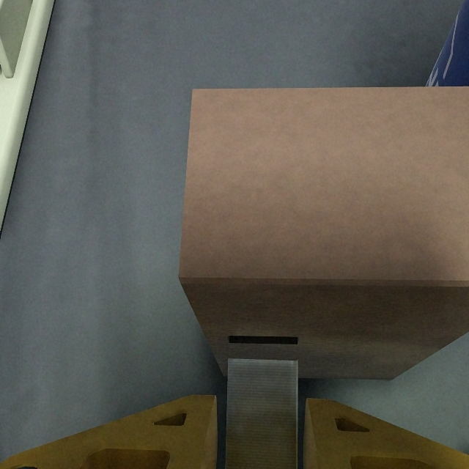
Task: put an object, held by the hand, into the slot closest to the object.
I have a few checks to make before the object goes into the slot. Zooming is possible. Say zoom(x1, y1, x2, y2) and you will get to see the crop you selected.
zoom(150, 269, 350, 469)
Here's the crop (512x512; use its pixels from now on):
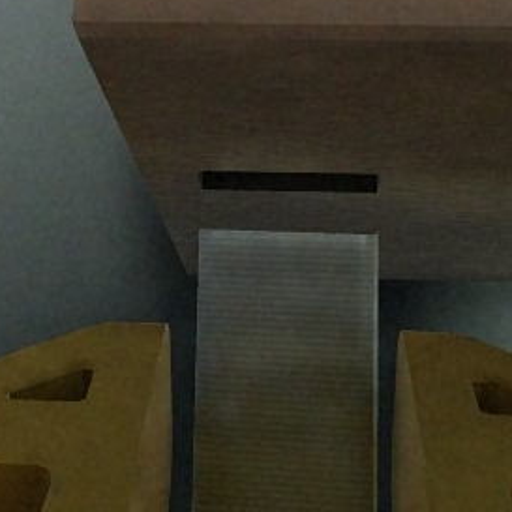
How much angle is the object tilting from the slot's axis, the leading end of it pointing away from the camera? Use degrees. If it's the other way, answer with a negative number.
-12
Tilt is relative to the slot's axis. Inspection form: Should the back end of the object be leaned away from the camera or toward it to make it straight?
The back end should be leaned 12° toward the camera.
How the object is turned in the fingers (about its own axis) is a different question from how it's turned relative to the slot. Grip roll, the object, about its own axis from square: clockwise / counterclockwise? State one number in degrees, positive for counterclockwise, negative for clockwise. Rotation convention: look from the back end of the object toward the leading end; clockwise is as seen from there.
7
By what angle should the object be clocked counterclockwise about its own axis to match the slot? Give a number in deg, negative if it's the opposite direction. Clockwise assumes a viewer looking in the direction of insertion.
-7
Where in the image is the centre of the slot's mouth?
[289, 182]
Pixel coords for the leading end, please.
[289, 230]
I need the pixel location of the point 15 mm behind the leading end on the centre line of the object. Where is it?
[286, 443]
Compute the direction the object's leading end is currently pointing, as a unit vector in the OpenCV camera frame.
[0.03, -0.98, 0.20]
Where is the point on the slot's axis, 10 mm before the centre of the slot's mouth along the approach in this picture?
[288, 320]
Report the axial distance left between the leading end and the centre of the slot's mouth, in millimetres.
3.5 mm
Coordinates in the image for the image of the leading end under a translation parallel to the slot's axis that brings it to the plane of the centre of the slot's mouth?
[289, 183]
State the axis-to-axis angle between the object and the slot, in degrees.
12 degrees
